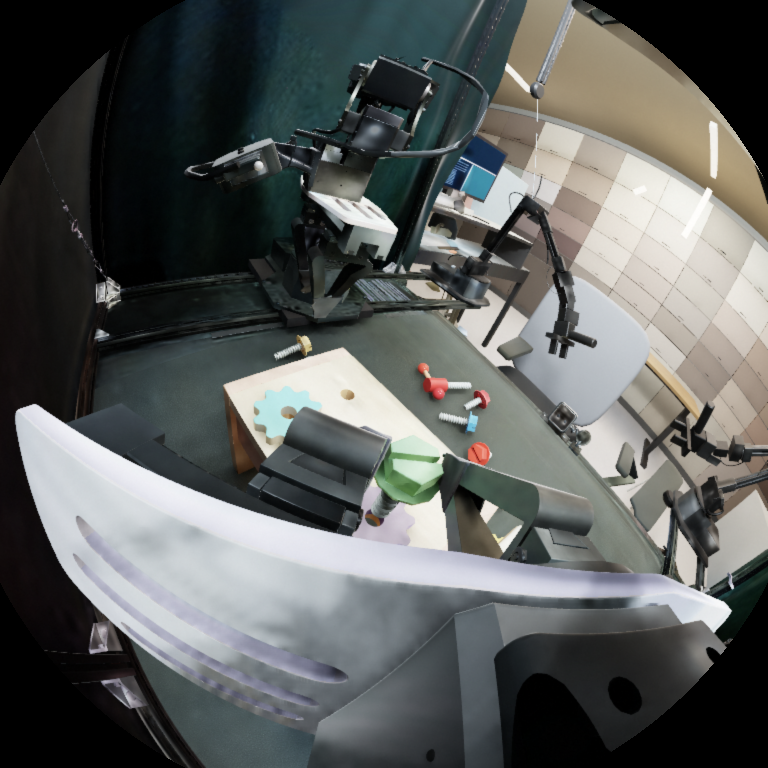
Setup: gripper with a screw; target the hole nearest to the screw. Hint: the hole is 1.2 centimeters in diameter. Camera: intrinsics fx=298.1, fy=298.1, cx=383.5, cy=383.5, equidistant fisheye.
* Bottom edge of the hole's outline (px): (374,526)
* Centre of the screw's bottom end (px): (378,510)
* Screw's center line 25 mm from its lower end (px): (392,491)
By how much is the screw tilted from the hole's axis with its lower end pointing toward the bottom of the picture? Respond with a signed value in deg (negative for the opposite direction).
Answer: 1
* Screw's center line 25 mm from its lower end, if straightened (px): (392,492)
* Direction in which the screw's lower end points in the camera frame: [-0.30, 0.72, 0.62]
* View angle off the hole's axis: 27°
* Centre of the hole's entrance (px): (374,517)
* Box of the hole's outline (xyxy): [365, 508, 384, 526]
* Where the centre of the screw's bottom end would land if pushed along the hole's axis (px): (376,513)
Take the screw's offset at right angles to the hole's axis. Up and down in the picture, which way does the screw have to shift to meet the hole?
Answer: Down
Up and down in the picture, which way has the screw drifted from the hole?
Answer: Up
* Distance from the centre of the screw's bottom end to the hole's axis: 2.8 mm
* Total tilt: 1°
